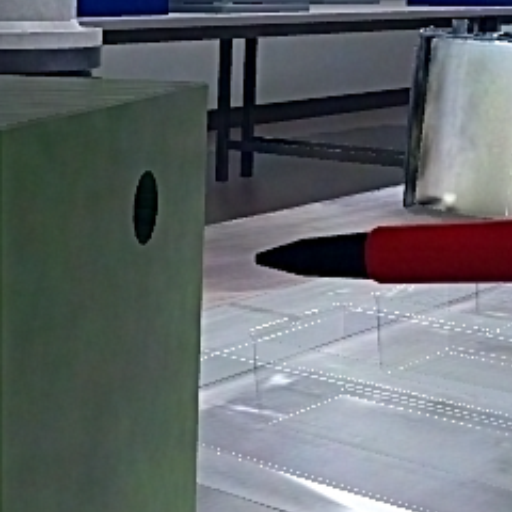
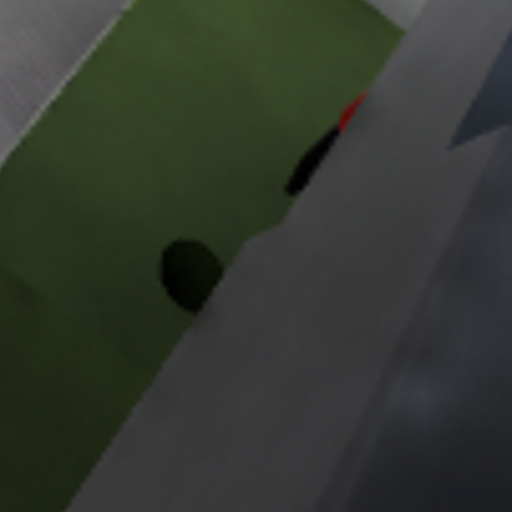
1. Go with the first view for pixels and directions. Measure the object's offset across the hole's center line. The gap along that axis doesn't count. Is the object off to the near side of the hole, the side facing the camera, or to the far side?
near

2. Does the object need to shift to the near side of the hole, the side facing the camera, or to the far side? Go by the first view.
far

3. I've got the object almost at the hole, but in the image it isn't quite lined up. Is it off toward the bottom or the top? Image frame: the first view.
bottom

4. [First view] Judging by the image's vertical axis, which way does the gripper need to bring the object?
Up

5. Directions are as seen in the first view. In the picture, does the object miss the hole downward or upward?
It misses downward in the picture.

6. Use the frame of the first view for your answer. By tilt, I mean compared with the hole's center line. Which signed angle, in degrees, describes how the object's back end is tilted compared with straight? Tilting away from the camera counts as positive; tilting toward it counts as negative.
-3°

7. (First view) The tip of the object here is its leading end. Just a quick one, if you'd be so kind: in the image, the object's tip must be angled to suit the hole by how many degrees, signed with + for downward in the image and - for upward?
-6°

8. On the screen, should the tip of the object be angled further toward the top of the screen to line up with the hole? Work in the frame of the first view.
Yes
